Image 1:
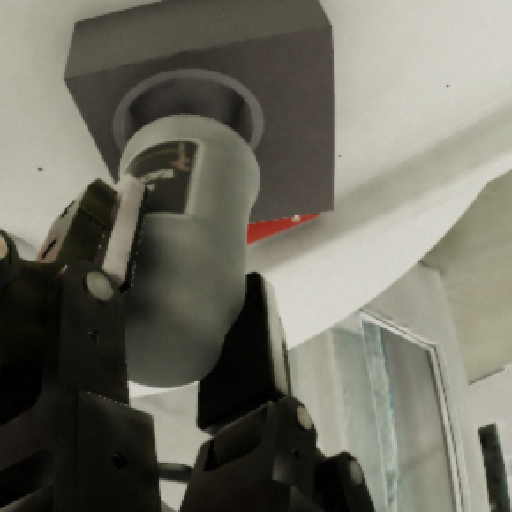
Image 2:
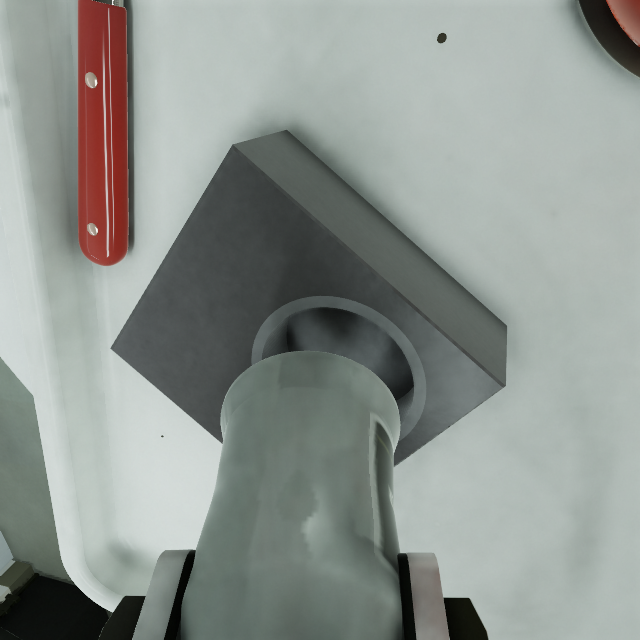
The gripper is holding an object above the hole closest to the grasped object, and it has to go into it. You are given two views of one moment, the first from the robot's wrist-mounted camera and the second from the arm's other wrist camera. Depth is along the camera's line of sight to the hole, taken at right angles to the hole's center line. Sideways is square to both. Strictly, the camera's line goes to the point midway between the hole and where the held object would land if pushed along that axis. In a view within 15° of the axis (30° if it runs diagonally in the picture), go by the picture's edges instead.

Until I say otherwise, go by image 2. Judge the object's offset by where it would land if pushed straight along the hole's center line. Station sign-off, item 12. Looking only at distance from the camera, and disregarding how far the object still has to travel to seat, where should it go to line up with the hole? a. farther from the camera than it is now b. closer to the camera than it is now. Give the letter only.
a

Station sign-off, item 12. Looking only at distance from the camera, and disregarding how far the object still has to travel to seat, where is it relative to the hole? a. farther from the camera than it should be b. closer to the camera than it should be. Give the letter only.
b

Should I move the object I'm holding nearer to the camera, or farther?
I should move it farther.

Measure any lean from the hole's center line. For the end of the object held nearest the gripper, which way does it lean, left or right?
right

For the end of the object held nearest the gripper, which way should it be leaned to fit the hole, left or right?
left
